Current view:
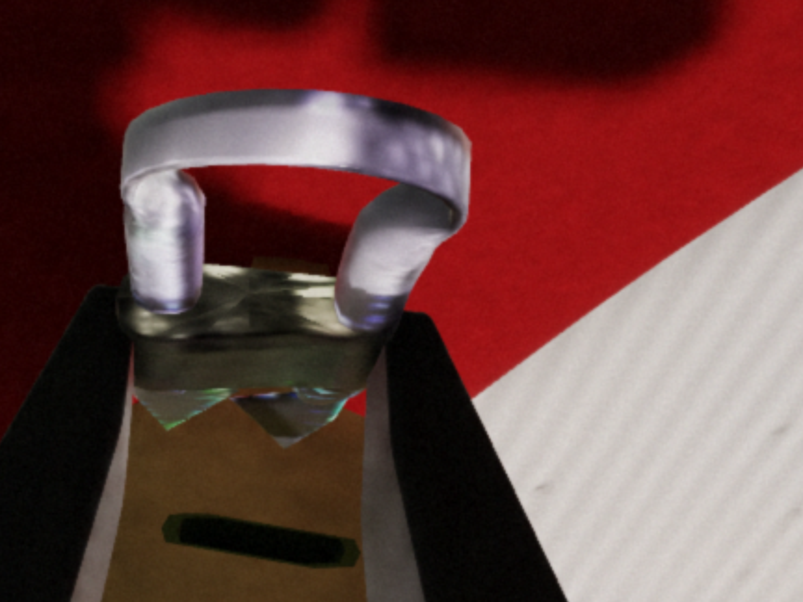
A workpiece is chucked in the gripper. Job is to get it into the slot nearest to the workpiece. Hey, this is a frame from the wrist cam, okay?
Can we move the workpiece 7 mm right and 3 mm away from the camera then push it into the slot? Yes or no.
No. Tilt the workpiece's rear end 34° away from the camera, pivoting on its leading end. Then make that move, and guide it straight in.
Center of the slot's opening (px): (261, 540)
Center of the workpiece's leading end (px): (226, 439)
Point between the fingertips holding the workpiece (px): (280, 316)
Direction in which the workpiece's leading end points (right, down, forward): [-0.02, 0.23, 0.97]
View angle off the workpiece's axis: 10°
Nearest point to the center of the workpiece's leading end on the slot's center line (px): (285, 435)
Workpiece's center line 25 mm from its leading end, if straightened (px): (256, 283)
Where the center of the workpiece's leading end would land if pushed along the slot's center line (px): (205, 545)
